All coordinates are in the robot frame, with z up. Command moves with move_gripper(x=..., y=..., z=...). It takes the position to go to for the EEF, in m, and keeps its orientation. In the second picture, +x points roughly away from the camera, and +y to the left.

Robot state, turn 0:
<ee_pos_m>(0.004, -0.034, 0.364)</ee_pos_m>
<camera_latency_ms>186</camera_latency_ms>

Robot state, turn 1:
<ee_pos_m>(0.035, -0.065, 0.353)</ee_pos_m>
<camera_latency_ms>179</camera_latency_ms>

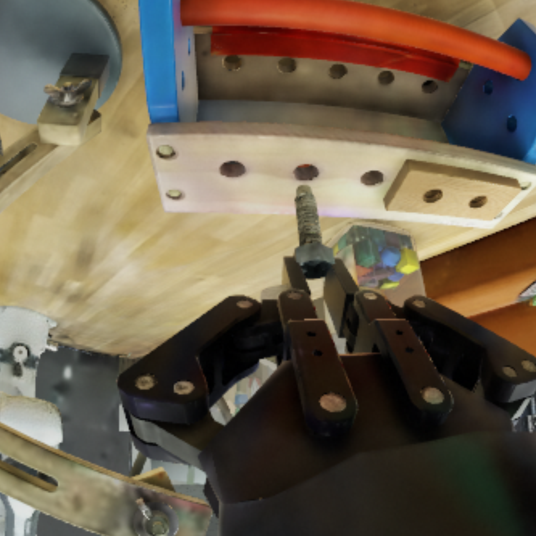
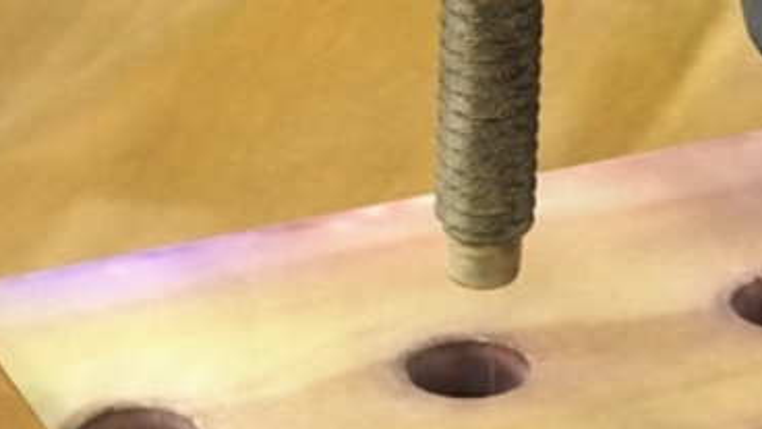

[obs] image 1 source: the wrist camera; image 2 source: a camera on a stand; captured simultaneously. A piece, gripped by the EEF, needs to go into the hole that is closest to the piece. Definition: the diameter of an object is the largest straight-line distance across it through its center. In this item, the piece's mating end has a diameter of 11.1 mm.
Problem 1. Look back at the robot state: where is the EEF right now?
(0.035, -0.065, 0.353)
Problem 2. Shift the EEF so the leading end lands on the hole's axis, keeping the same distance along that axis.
move_gripper(x=0.034, y=-0.063, z=0.353)
